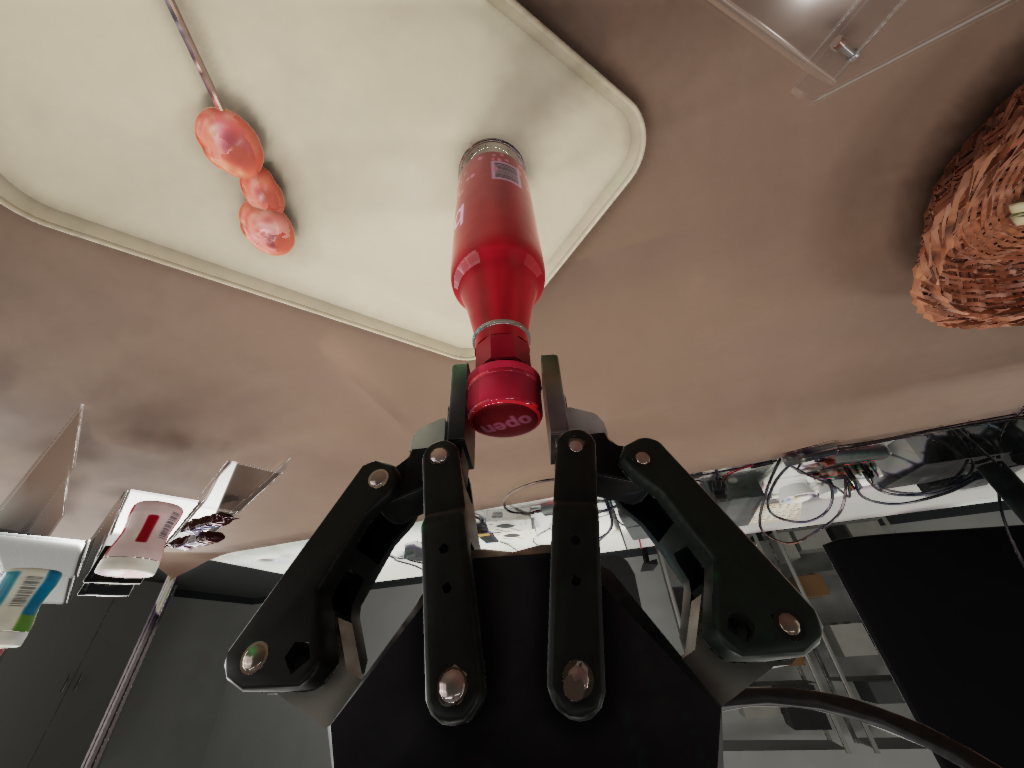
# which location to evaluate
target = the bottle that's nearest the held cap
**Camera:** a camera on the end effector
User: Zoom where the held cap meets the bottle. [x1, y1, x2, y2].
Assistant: [410, 270, 560, 420]
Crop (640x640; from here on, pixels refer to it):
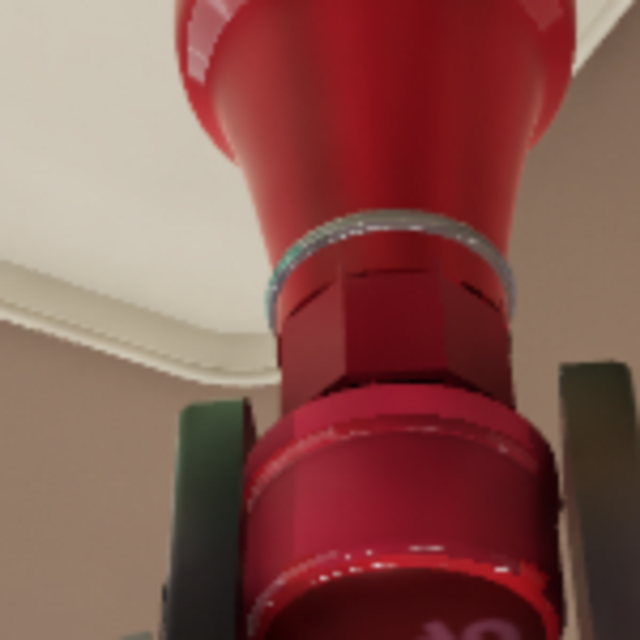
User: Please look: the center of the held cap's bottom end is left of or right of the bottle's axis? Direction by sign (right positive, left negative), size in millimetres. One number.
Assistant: 0
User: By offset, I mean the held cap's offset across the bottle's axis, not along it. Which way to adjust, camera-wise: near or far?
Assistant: Far.
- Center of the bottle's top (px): [400, 447]
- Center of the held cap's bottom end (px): [400, 485]
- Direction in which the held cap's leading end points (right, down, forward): [-0.04, -0.80, 0.59]
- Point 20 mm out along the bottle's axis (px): [409, 622]
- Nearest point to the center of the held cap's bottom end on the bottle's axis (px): [403, 505]
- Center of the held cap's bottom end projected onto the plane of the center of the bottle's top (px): [397, 425]
